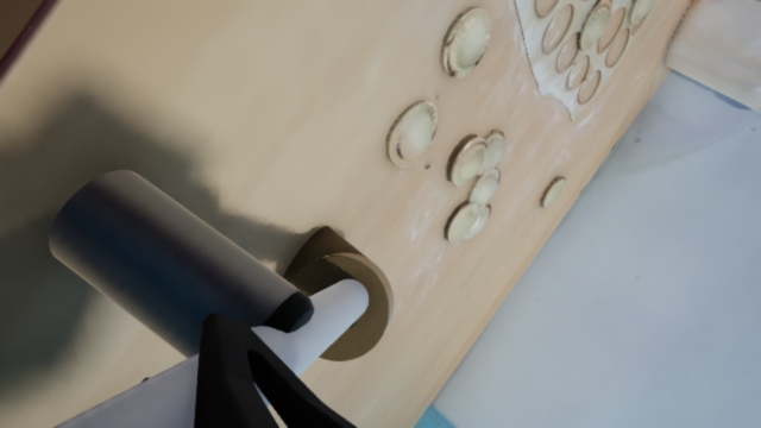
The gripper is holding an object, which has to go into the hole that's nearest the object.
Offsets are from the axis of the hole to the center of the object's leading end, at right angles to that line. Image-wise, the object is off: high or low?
High

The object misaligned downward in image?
No

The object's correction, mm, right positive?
-8.6 mm
